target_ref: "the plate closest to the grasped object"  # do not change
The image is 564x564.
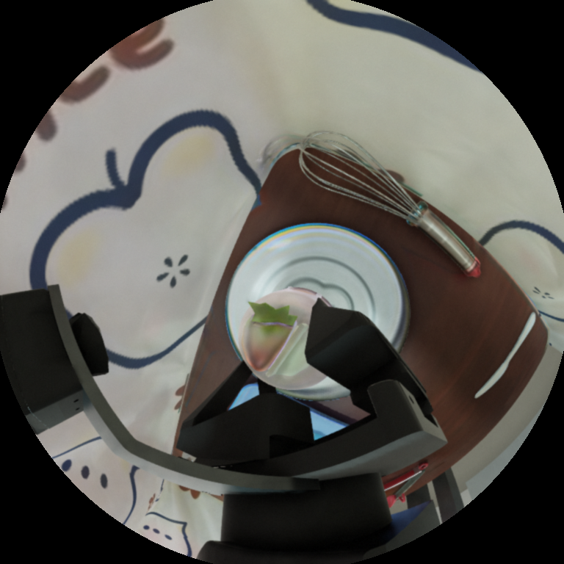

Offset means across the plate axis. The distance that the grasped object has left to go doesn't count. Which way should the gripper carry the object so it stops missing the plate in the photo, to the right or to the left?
It should carry it to the right.

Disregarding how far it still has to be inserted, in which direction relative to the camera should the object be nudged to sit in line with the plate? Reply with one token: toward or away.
away

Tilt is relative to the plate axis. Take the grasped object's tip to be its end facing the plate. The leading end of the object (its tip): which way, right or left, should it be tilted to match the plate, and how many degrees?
Left, 3°
